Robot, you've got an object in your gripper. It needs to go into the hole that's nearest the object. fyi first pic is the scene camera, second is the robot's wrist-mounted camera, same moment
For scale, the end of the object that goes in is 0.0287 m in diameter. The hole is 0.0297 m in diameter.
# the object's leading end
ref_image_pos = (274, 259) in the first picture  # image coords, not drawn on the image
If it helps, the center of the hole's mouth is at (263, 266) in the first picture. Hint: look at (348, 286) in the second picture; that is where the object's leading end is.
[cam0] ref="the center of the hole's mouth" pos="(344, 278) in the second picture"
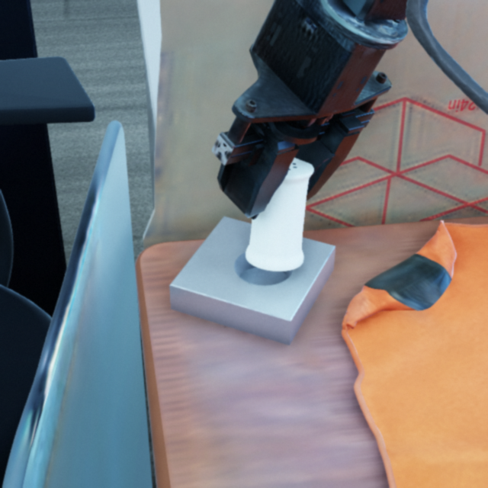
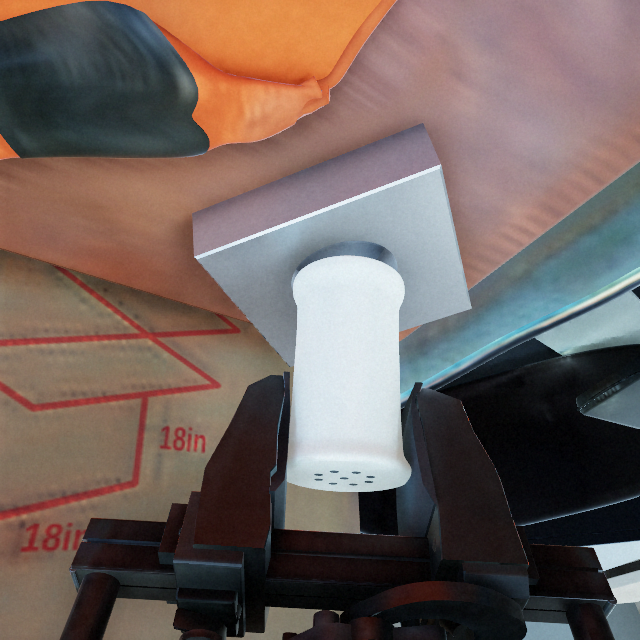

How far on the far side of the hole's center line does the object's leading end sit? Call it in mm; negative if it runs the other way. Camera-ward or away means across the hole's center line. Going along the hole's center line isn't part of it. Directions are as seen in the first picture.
-3.6
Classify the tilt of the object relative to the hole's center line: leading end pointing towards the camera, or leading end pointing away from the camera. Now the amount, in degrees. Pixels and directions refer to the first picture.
towards, 13°
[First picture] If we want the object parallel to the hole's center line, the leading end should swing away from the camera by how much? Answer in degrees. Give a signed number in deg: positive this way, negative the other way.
13
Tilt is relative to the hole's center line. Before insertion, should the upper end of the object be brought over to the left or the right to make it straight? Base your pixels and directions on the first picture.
left
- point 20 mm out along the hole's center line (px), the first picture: (264, 234)
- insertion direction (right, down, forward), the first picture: [-0.01, 0.79, 0.61]
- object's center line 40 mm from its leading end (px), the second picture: (345, 436)
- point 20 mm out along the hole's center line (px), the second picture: (359, 338)
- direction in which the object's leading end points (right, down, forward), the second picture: [0.04, -0.88, 0.48]
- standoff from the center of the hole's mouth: 7.7 mm
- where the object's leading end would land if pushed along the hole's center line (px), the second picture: (343, 263)
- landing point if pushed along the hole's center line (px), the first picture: (273, 271)
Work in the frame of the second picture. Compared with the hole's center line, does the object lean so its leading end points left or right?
right
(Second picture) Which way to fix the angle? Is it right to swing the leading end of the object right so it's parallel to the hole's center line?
no
